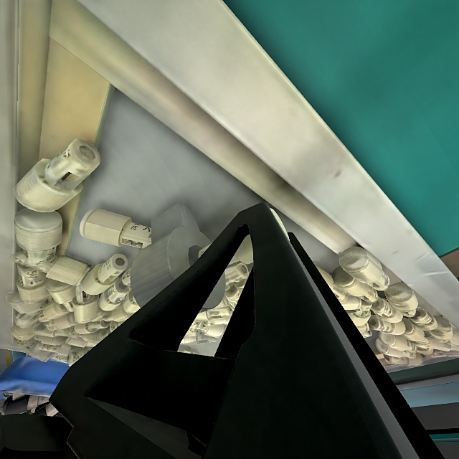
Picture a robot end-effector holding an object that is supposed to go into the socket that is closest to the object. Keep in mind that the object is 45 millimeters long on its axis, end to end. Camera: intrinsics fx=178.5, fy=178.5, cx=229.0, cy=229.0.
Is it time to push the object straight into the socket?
No. Tilt the object's rear end 3 deg away from the viewer, pivoting on its leading end. Then guide it straight in.
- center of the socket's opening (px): (201, 263)
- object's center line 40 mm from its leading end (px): (271, 230)
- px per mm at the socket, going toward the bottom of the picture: 1.8
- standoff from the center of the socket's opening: 2.4 mm
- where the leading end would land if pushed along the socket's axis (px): (202, 263)
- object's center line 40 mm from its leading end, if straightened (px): (272, 230)
